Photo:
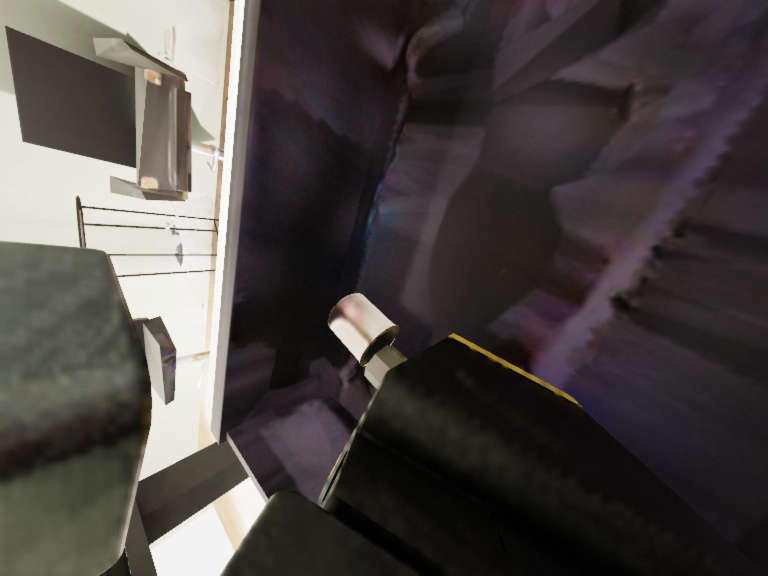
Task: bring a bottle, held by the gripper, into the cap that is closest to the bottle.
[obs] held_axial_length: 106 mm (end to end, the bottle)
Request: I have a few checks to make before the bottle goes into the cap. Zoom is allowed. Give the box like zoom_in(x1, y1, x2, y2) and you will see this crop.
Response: zoom_in(320, 300, 420, 400)
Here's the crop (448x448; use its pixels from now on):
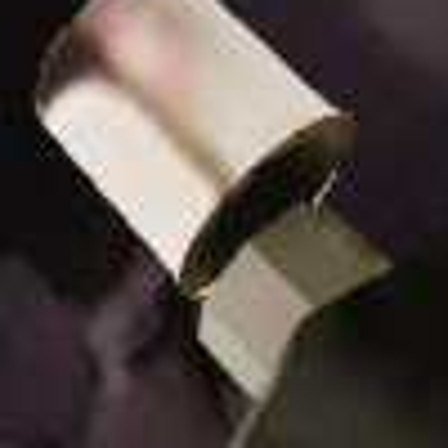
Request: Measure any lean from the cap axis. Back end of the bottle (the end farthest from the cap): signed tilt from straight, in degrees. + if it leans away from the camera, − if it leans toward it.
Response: -5°
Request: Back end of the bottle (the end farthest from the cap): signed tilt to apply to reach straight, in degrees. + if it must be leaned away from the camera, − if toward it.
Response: 5°
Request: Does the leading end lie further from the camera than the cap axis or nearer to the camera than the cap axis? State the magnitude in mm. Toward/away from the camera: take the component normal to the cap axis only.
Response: 2 mm further
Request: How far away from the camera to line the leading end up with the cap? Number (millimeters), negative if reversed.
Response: -2
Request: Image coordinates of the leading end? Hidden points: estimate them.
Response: (264, 270)
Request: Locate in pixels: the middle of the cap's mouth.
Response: (271, 205)
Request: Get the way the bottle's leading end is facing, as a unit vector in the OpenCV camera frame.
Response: [-0.68, -0.52, 0.51]
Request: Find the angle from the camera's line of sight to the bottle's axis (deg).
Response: 69
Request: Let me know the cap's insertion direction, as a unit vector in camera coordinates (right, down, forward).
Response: [-0.68, -0.59, 0.44]
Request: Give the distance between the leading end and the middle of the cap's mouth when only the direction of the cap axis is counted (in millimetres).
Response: 4
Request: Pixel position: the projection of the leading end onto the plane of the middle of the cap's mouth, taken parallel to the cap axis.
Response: (239, 244)
